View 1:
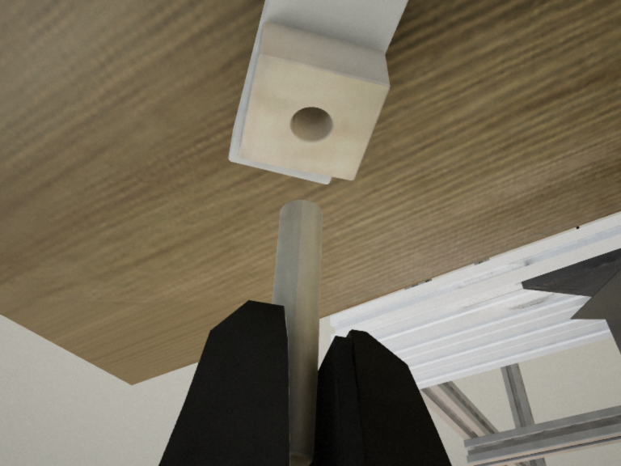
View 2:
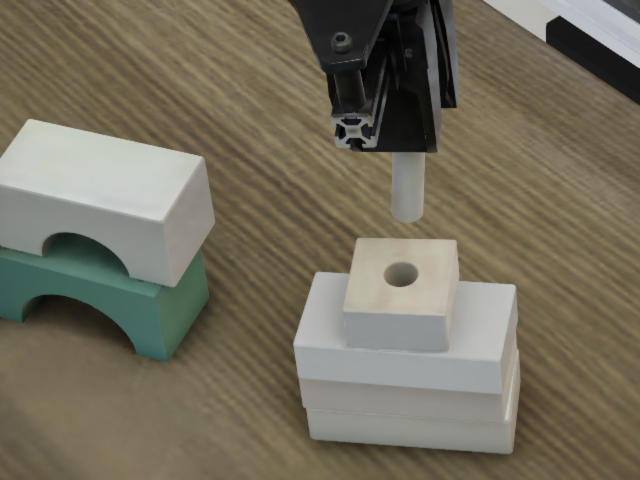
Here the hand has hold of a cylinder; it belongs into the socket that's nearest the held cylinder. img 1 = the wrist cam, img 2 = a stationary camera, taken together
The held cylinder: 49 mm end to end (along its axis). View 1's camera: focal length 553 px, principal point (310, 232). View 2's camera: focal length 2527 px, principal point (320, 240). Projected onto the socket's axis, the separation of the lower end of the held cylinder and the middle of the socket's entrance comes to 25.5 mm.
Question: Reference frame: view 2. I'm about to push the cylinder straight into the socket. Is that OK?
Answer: Not yet. Tilt the cylinder's tail end 5° to the left, pivoting on its leading end. Shift the cylinder 3.5 mm to the left and 1.7 mm away from the viewer. Then push it straight in.
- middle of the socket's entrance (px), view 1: (311, 125)
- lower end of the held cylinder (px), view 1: (301, 213)
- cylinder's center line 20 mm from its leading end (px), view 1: (296, 297)
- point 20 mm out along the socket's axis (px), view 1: (311, 183)
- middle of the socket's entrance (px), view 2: (400, 273)
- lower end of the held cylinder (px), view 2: (407, 211)
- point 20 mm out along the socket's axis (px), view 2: (395, 223)
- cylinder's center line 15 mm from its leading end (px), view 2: (408, 172)
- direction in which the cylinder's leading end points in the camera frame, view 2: [0.01, 0.70, 0.71]
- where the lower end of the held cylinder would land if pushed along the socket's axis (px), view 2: (413, 276)
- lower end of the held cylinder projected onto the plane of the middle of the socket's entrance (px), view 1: (303, 137)
